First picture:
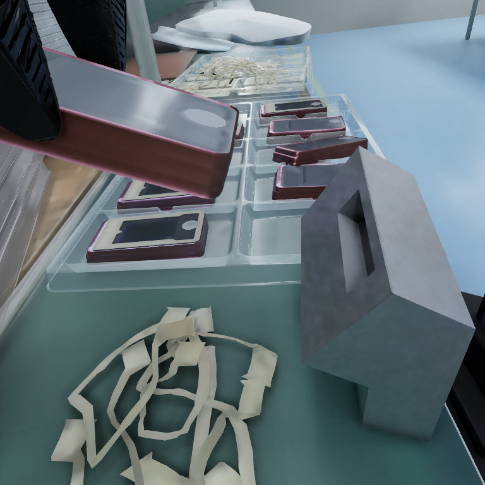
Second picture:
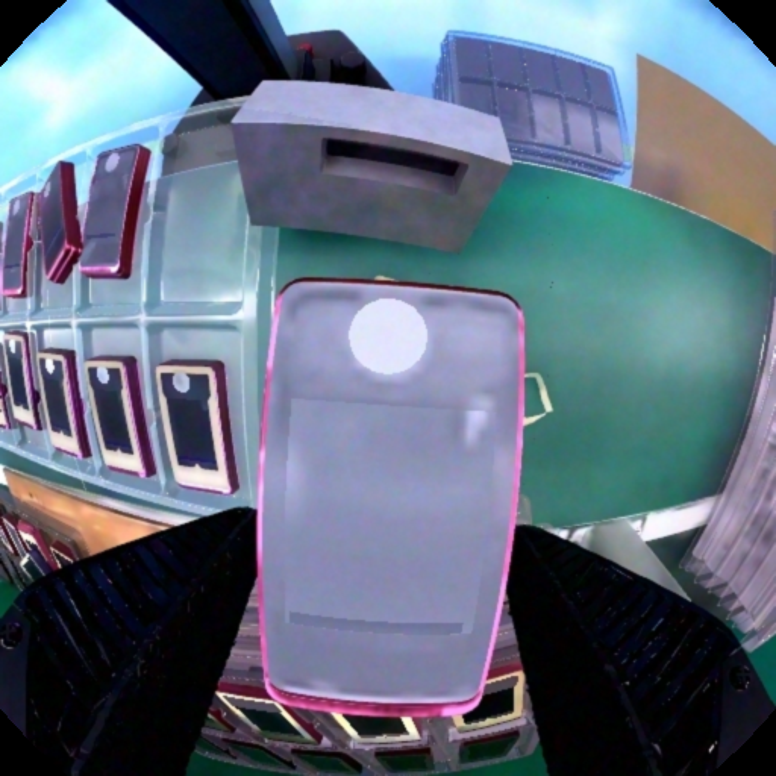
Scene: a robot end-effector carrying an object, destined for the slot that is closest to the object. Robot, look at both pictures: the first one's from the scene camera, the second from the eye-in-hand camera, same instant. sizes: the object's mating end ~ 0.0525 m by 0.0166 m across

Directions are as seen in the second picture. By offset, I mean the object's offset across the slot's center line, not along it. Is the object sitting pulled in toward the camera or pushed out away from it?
Pulled in toward the camera, 14.4 mm.
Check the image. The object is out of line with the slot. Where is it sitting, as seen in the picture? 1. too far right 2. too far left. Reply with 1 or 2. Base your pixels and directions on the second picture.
1
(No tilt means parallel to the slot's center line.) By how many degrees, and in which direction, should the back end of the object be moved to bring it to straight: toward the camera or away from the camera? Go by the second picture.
10°, toward the camera
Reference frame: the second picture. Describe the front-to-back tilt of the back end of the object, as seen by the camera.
Leaning away from the camera
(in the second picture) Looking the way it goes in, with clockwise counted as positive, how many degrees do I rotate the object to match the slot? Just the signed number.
+9
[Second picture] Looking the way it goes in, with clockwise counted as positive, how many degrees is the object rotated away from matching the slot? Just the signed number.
-9
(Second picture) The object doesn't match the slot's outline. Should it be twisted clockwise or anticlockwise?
clockwise
